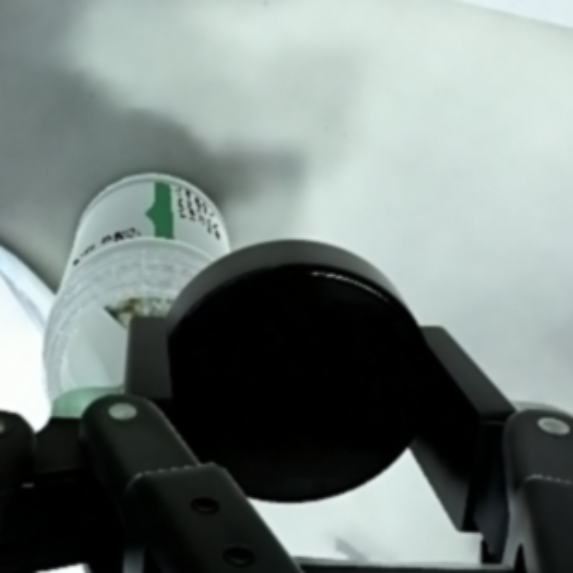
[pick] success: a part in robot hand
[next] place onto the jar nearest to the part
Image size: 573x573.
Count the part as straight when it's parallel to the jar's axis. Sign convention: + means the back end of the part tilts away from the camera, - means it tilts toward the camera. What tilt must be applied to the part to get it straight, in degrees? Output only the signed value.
-4
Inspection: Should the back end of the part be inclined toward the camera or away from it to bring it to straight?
The back end should be inclined 4° toward the camera.
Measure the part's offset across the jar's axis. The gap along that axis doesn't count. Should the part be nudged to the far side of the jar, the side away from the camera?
Yes
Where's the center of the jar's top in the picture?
(148,382)
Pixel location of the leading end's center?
(284,359)
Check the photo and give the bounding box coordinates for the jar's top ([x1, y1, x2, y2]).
[45, 283, 252, 473]
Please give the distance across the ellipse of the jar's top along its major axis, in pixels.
208
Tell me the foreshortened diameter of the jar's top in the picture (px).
188
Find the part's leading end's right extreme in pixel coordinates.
(415,342)
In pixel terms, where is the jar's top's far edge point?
(164,472)
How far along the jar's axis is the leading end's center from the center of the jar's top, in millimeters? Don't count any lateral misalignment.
6 mm
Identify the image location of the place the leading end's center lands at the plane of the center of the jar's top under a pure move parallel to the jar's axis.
(279,346)
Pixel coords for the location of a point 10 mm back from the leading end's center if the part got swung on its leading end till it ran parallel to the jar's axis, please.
(292,381)
